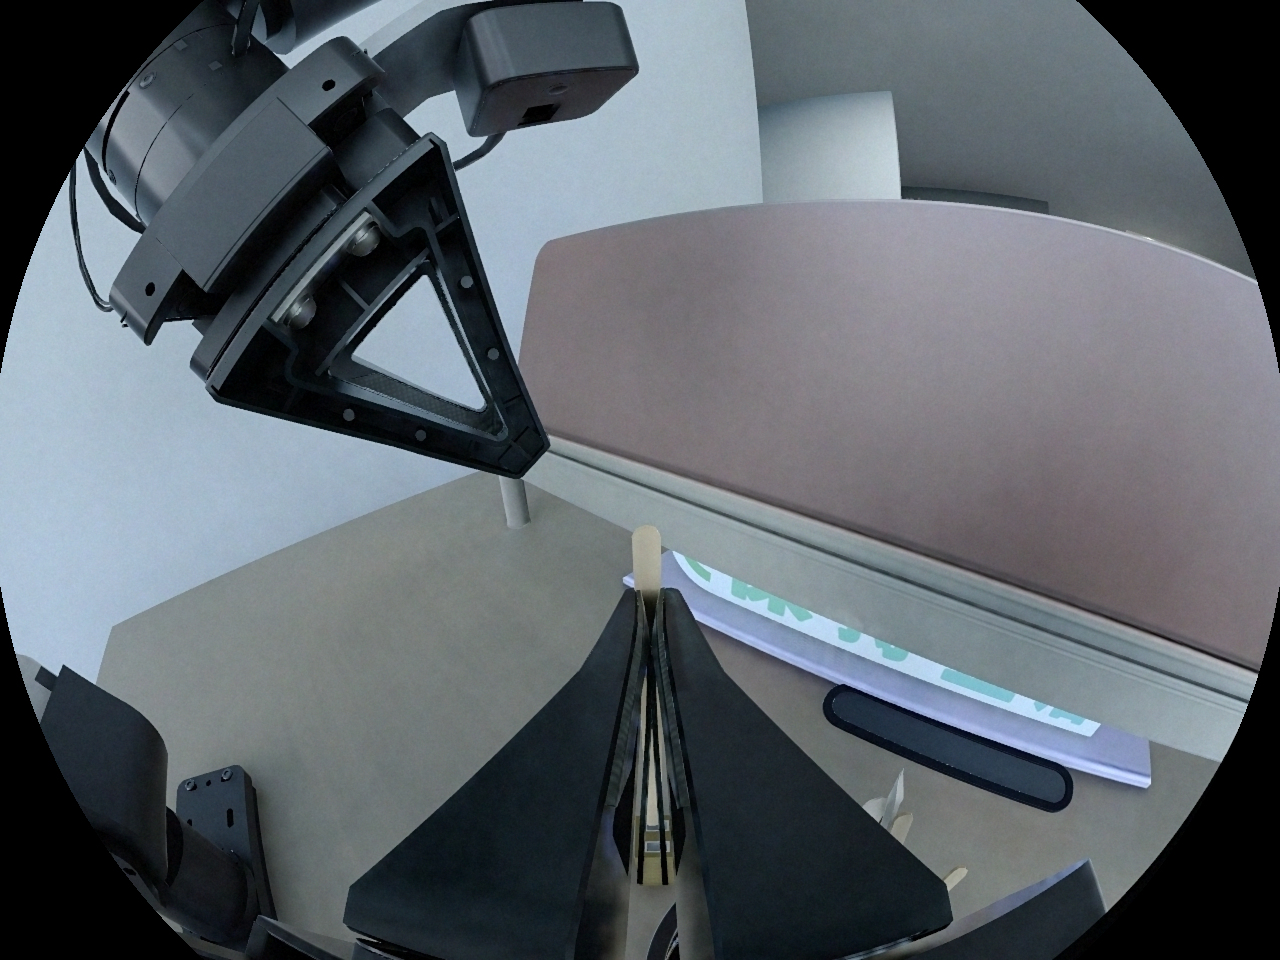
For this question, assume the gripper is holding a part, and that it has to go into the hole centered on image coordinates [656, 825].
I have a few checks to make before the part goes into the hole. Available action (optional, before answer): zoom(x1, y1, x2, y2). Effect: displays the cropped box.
zoom(600, 770, 700, 870)
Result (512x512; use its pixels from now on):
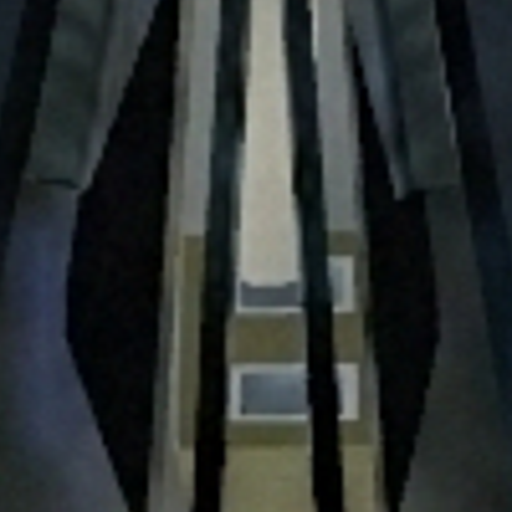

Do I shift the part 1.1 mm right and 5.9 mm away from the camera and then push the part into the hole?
Not yet. Turn the part 8.1 degrees clockwise, as seen from its top. Then make that move, and push it straight in.

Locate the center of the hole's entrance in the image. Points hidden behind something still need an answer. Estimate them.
(290, 285)

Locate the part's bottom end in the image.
(276, 277)

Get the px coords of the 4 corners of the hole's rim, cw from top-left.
(240, 265), (341, 263), (342, 306), (239, 308)

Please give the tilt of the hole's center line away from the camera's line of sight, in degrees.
21.5 degrees

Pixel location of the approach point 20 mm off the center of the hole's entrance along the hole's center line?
(287, 201)

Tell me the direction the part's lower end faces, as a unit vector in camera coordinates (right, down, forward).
[0.03, 0.92, 0.39]

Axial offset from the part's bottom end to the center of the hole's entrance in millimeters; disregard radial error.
17.2 mm
